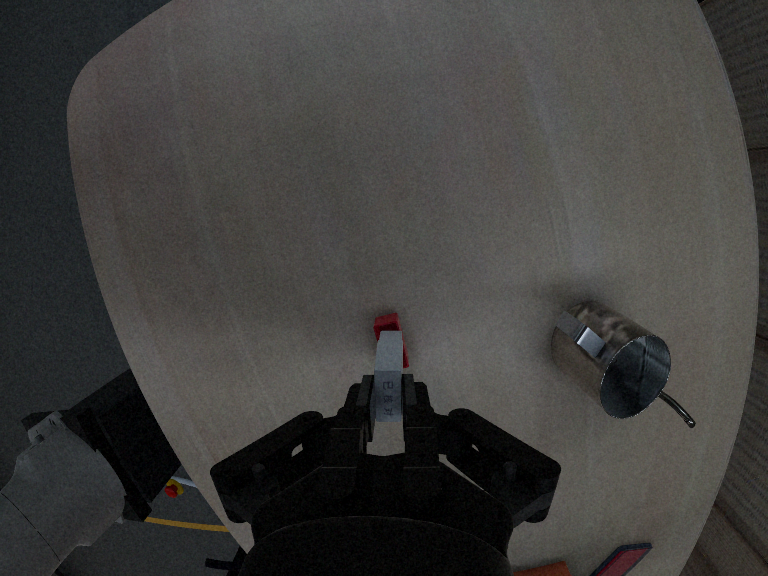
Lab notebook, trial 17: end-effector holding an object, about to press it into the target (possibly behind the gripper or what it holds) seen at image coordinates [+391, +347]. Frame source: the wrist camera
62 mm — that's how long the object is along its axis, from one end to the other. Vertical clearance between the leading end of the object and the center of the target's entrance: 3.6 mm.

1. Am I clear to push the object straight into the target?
Not yet. Turn the object 13° counterclockwise, as seen from its tail end. Shift the object 3.3 mm toward the camera. Then slide it straight in.
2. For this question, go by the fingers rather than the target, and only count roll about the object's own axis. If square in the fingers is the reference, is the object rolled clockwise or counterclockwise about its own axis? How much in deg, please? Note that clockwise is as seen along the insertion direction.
Clockwise, 1°
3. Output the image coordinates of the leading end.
(391, 353)
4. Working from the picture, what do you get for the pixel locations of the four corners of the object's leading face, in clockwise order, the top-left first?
(380, 330), (402, 330), (402, 375), (381, 375)
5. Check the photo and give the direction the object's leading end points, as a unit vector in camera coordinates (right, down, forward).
[0.05, -0.22, 0.98]
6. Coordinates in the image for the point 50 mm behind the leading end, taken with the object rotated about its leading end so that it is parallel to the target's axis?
(389, 386)
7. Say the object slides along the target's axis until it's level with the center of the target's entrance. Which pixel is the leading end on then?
(391, 351)
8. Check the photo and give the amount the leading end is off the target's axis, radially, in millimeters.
3.3 mm
